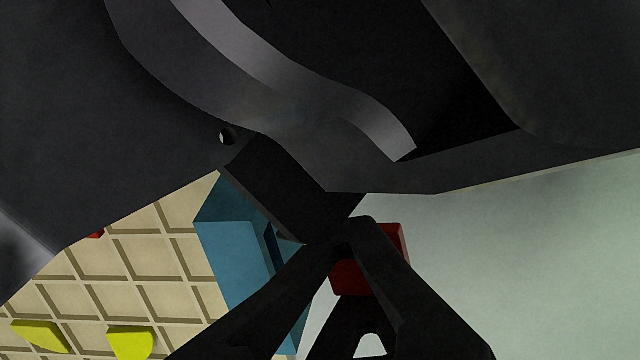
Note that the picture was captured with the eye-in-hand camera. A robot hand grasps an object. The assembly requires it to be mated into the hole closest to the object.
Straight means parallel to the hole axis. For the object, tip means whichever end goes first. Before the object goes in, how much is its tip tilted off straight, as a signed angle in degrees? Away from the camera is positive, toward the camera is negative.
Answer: +5°

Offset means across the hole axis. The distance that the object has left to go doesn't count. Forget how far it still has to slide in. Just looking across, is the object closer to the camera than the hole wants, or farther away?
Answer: closer
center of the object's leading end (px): (325, 261)
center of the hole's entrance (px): (277, 260)
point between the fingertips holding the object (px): (358, 255)
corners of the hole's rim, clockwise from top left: (269, 219), (290, 284), (285, 300), (262, 234)
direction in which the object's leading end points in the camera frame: [-0.93, 0.05, 0.37]
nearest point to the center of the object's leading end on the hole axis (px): (329, 260)
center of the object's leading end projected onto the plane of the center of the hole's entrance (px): (272, 261)
